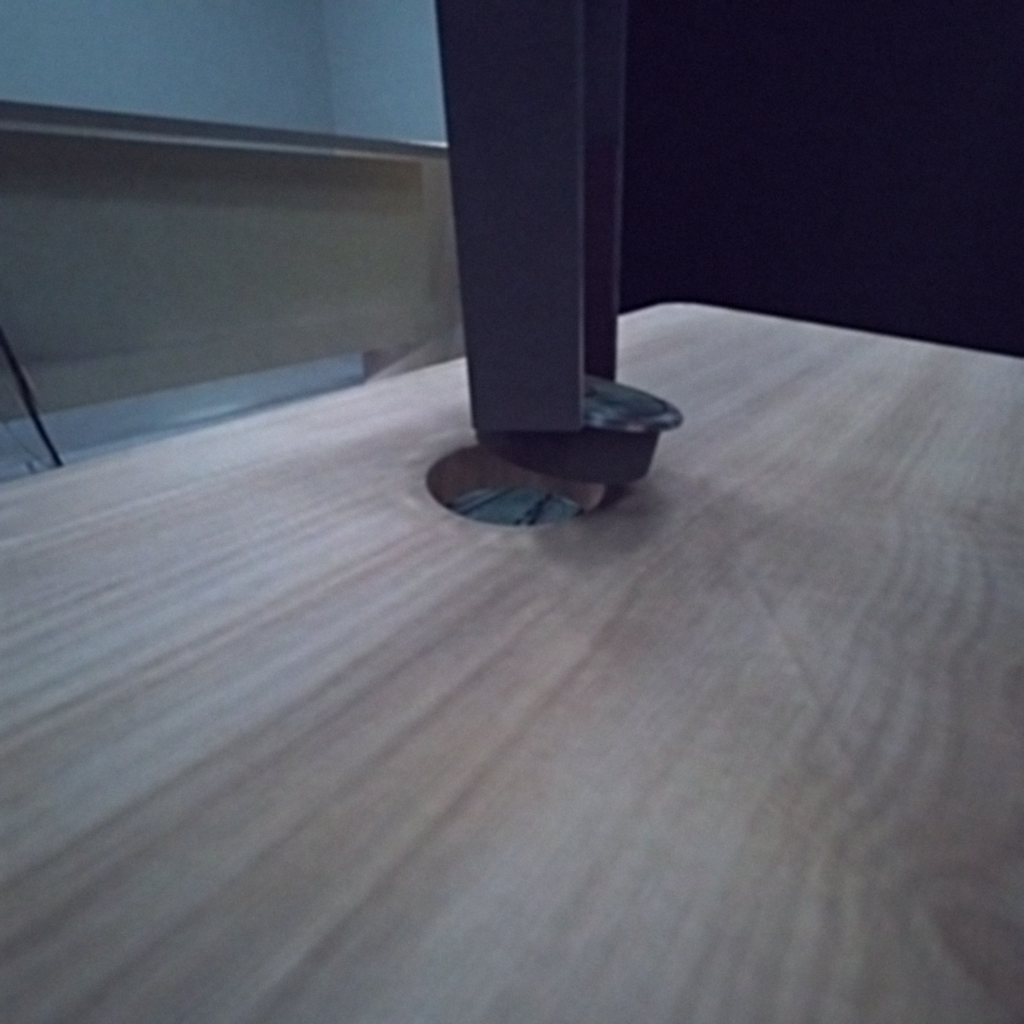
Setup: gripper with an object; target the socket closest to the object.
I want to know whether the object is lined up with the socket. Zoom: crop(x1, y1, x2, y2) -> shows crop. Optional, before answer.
crop(330, 190, 840, 700)
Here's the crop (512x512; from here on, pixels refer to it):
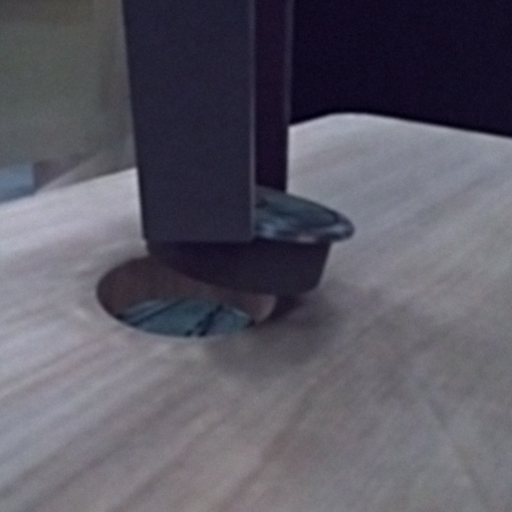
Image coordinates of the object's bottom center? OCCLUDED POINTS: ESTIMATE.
(232, 260)
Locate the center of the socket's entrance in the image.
(186, 288)
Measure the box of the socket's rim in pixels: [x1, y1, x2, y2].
[98, 251, 275, 335]
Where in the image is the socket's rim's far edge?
(191, 251)
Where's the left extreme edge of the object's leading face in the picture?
(145, 243)
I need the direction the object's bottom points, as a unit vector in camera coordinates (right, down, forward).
[-0.18, 0.89, 0.41]
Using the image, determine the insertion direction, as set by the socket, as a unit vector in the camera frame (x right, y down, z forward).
[-0.03, 0.85, 0.53]
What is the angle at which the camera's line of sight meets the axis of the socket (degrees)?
62
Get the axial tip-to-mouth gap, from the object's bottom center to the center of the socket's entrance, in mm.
9.3
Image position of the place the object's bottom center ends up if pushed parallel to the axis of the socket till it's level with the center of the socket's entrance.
(229, 294)
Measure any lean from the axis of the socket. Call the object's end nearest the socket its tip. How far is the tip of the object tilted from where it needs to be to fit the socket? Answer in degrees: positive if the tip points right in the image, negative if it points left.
-8°
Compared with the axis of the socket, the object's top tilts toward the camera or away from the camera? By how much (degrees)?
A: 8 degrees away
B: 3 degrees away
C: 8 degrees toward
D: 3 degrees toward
A
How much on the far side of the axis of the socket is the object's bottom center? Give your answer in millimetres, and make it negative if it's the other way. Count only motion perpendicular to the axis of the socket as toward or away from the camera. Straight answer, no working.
-2.0
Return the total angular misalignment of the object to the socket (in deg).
11
